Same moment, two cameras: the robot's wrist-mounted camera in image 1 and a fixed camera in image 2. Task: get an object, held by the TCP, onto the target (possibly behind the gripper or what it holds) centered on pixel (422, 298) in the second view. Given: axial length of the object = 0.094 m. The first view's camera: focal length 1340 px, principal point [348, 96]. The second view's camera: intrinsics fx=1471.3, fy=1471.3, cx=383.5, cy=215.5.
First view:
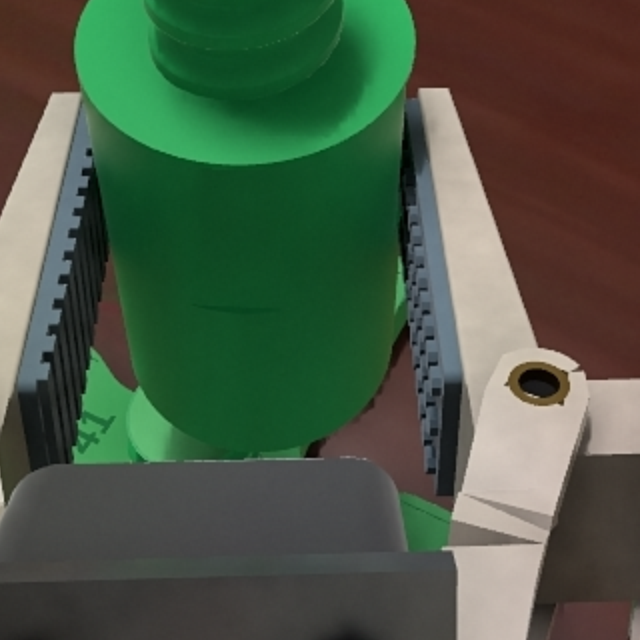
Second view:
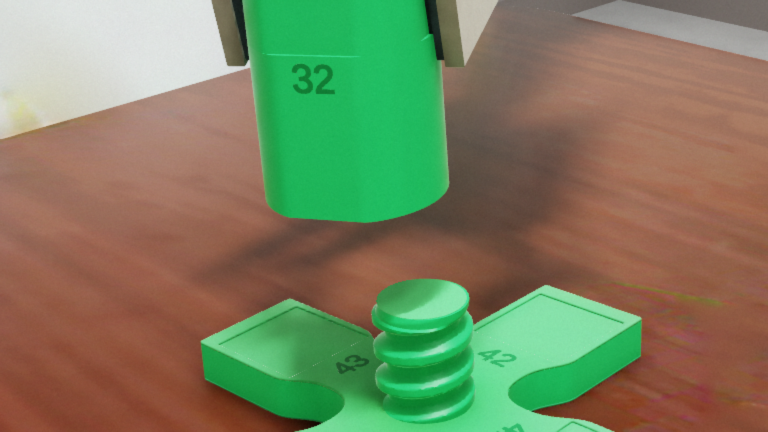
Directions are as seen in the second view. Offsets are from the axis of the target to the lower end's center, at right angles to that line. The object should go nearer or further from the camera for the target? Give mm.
Nearer, 5 mm.
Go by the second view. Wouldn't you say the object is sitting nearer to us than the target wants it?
No
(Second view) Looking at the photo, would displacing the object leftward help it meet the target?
No
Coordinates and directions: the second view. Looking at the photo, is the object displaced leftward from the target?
Yes
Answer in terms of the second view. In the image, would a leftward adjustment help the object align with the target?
No
